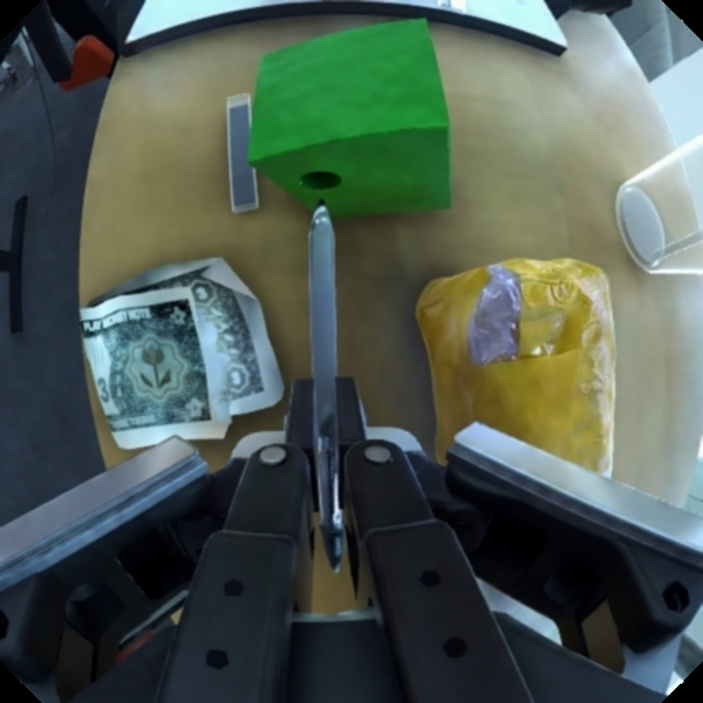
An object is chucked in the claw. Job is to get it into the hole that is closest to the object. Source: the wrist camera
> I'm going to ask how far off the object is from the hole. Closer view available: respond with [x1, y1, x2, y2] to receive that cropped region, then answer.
[220, 140, 390, 310]
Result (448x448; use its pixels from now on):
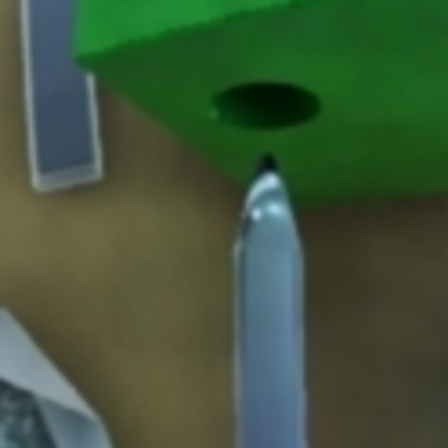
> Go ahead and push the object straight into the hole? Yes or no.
No. Swing the object's tail end 7° toward the viewer, pivoting on its leading end. Then push it straight in.
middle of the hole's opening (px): [264, 107]
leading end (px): [267, 155]
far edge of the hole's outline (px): [264, 130]
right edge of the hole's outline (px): [321, 107]
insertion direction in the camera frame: [-0.02, -1.00, -0.08]
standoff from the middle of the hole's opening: 7.3 mm
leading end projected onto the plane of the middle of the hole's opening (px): [267, 101]
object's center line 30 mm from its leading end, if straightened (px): [270, 405]
